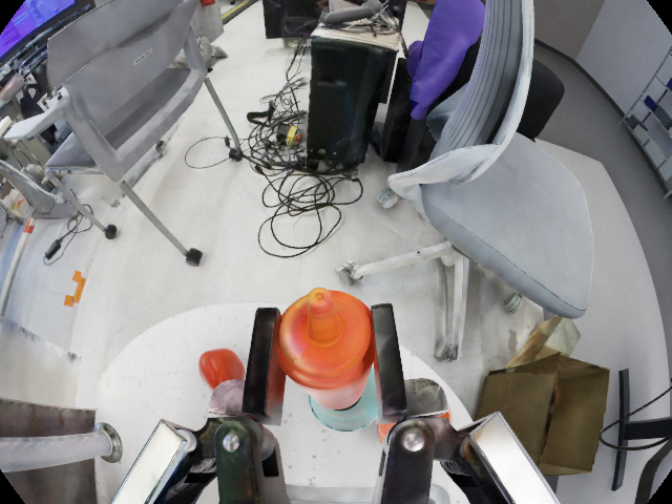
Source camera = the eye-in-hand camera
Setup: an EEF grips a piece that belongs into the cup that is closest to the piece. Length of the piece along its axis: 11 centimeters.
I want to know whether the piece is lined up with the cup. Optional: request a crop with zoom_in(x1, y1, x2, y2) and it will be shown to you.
zoom_in(250, 280, 440, 470)
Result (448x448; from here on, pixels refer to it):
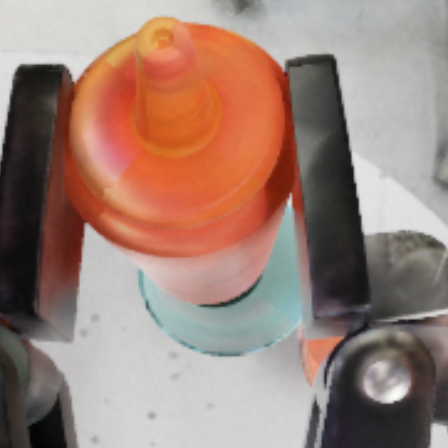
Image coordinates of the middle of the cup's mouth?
(230, 272)
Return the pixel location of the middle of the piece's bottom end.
(204, 240)
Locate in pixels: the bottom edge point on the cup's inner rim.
(231, 355)
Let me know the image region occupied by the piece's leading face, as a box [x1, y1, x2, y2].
[138, 178, 270, 304]
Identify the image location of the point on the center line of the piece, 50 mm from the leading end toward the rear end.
(199, 212)
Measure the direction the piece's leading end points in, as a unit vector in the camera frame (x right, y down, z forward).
[0.02, 0.55, 0.84]
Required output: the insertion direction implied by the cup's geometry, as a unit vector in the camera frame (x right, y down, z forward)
[-0.05, 0.45, 0.89]
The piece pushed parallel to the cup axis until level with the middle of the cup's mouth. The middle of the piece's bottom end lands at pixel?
(203, 240)
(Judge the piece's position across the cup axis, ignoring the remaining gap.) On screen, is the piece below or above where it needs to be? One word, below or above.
above
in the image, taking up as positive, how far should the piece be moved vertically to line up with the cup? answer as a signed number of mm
-8.8 mm
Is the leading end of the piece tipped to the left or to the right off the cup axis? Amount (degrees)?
right, 4°
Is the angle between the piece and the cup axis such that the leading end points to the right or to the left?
right
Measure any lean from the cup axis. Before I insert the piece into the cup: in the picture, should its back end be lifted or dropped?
Dropped
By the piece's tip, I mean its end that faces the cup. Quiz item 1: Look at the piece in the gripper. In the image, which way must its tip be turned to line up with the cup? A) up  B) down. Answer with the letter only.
A
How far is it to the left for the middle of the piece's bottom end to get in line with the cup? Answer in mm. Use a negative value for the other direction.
-7.2
